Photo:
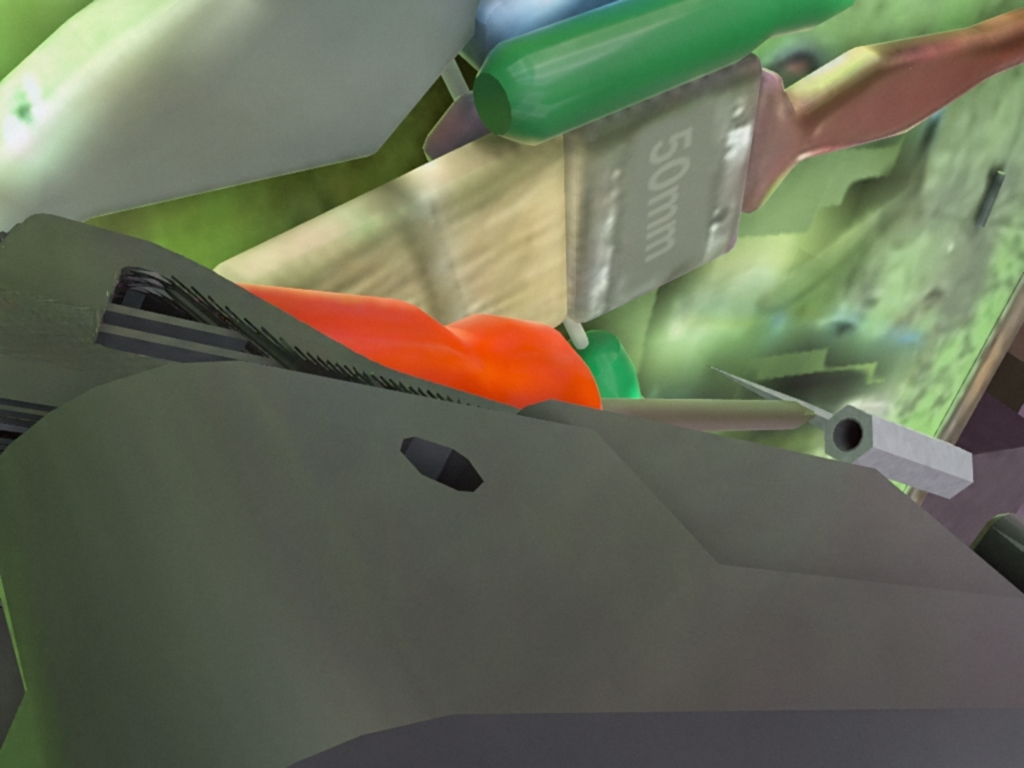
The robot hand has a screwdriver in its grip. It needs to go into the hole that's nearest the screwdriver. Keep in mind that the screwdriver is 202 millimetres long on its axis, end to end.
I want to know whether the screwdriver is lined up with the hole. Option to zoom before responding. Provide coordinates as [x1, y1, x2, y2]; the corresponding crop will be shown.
[740, 350, 890, 500]
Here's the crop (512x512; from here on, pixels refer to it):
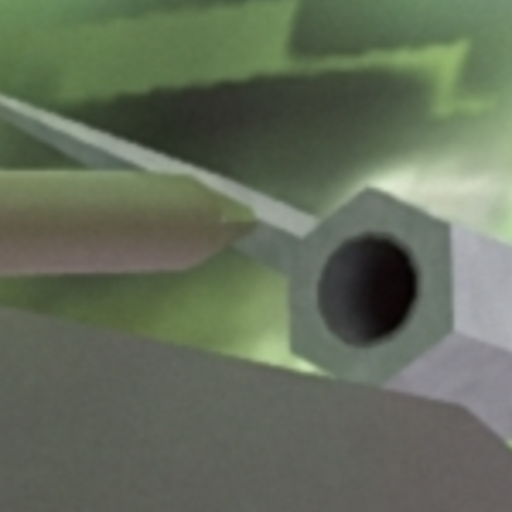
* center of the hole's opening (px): (369, 289)
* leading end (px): (243, 220)
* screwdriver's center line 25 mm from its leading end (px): (52, 223)
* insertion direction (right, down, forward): [0.73, 0.22, 0.65]
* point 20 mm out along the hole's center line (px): (190, 225)
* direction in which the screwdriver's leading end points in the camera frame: [0.64, 0.01, 0.77]
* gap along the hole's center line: 11 mm
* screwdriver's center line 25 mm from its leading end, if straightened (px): (3, 133)
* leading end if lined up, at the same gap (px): (272, 254)
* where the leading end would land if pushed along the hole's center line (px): (339, 255)
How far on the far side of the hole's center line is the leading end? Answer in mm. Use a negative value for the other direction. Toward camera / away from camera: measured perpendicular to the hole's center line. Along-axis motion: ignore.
3
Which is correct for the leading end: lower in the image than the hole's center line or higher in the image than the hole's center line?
higher
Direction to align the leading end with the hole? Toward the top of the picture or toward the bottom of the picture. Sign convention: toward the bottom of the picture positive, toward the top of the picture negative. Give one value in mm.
1
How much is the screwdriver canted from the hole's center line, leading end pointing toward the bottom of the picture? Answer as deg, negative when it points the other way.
-9
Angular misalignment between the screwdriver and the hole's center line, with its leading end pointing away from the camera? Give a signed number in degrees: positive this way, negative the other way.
12
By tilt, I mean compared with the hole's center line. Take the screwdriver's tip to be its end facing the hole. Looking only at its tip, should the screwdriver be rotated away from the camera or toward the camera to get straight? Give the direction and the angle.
Toward the camera, 12°
